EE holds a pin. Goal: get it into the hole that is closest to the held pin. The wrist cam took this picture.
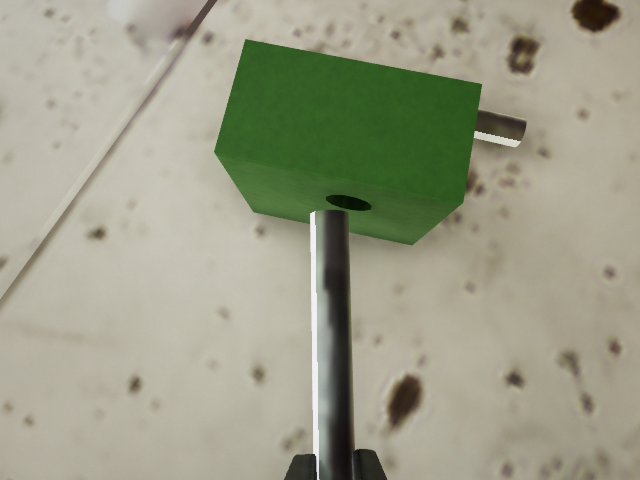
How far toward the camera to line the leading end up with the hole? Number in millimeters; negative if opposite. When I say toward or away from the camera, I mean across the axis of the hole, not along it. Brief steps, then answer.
Leading end at [329, 214], hole at [348, 203]
Gap along the axis ≈ 4.9 mm
Pushed straight in, it lands at [333, 194]
Its miss has a component of 5.1 px toward the camera
Scale that way ≈ 1.16 px/mm
Offset = 5.1 / 1.16 = 4.4 mm
Answer: -4.4
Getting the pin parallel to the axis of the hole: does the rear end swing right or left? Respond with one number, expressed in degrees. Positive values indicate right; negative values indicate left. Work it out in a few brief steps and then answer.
Leading end at [329, 214]
50 mm back along its center line: [333, 438]
If it were straight, that would be at [281, 434]
The difference has a component of 52.7 px right
At about 4.63 px/mm, that's 52.7 / 4.63 = 11.4 mm
Its rear end leans asin(11.4 / 50) = 13° that way, so its leading end points left
Answer: -13
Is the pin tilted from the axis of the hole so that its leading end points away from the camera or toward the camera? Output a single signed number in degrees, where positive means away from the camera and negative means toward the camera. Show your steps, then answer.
If it were straight, the pin would be seen about 76° from end-on
It's seen about 77° from end-on
Its rear end leans 77 - 76 = 1° away from the camera, so its leading end points toward the camera
Answer: -1
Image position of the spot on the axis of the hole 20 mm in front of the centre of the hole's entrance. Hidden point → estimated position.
[332, 281]
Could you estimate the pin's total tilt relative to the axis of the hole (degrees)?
13
